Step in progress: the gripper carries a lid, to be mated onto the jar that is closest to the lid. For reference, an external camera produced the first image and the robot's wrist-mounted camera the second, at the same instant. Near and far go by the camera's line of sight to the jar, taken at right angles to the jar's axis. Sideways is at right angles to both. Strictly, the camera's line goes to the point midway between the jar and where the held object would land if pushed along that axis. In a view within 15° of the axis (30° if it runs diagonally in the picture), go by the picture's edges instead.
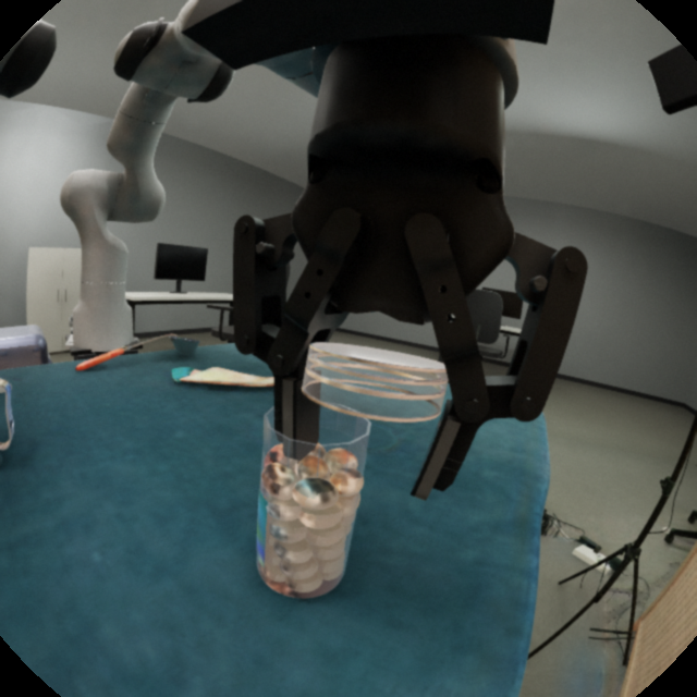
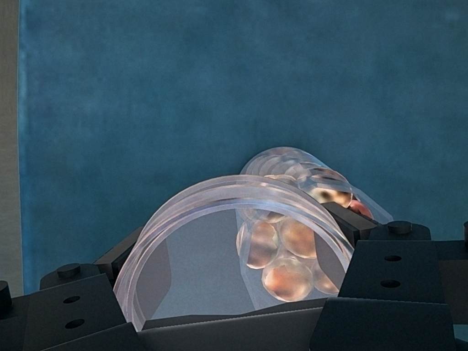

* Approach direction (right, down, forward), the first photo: [-0.12, 0.98, 0.19]
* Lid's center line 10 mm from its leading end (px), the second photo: [243, 303]
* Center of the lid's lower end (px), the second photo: [241, 281]
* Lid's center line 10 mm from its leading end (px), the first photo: [375, 373]
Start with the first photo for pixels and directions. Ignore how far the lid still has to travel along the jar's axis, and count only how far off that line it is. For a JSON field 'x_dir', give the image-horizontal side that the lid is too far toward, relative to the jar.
right
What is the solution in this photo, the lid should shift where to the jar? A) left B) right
A
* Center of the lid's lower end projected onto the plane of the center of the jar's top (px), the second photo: [239, 256]
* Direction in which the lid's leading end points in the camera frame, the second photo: [-0.03, -0.24, 0.97]
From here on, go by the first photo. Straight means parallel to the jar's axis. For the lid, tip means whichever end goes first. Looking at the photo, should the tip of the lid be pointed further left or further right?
It should be pointed further right.
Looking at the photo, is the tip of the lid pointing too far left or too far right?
It's pointing too far left.
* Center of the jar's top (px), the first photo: [318, 419]
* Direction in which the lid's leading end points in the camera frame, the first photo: [-0.16, 0.98, 0.09]
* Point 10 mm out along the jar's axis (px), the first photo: [319, 399]
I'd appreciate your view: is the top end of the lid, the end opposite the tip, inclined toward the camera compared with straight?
No
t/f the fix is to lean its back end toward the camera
true
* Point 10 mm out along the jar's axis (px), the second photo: [332, 277]
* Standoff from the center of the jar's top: 17.9 mm
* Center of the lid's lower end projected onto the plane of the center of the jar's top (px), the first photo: [365, 439]
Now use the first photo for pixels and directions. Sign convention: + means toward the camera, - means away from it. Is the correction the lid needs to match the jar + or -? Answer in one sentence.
The correction is -.
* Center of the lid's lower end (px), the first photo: [371, 398]
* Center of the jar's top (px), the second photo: [323, 264]
